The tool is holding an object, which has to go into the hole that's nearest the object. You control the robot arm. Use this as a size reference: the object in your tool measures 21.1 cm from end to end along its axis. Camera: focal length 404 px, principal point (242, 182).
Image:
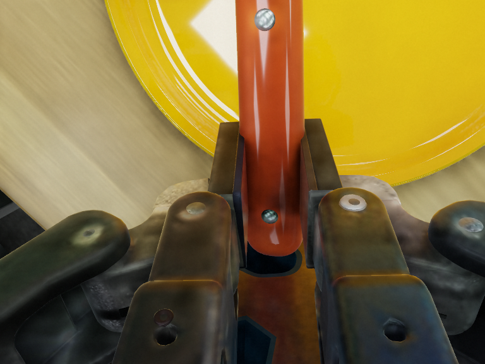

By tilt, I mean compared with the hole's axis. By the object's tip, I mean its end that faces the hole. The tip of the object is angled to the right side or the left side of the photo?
It is angled to the right side.
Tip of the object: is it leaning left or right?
Right.
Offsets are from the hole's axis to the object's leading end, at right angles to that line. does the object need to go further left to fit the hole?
yes
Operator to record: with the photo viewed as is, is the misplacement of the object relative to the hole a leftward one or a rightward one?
Rightward
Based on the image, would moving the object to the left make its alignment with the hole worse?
No
